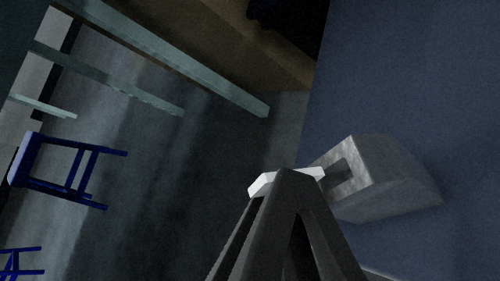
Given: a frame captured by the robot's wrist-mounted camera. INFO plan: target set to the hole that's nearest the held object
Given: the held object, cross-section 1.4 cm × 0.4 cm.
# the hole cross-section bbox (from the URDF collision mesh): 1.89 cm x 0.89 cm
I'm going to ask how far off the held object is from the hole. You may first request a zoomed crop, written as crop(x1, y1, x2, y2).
crop(220, 110, 370, 260)
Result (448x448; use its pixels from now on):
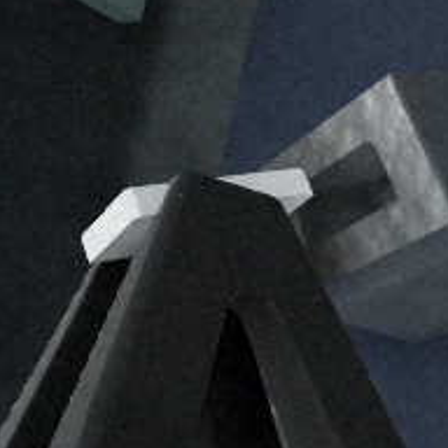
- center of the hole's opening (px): (339, 195)
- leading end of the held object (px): (280, 202)
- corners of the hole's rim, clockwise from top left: (288, 192), (371, 137), (398, 199), (309, 248)
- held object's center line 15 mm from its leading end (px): (192, 215)
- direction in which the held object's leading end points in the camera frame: [0.87, -0.04, 0.50]
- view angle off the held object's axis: 48 degrees
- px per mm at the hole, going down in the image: 7.2
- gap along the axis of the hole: 9.1 mm
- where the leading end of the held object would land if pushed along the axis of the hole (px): (329, 196)
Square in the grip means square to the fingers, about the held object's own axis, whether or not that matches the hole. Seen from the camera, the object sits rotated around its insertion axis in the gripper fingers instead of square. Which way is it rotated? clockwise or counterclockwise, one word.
counterclockwise
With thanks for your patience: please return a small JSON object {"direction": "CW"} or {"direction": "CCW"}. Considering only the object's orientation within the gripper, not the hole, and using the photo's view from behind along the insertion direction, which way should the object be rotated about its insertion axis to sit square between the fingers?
{"direction": "CW"}
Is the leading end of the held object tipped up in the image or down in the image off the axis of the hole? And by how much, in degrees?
1 degree up
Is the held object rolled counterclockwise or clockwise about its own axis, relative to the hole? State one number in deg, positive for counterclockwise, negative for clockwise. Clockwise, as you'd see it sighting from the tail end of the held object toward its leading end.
4
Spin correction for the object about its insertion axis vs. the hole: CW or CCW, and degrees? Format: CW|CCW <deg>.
CW 4
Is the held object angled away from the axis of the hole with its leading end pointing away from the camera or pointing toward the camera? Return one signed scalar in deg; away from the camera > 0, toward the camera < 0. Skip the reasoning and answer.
1
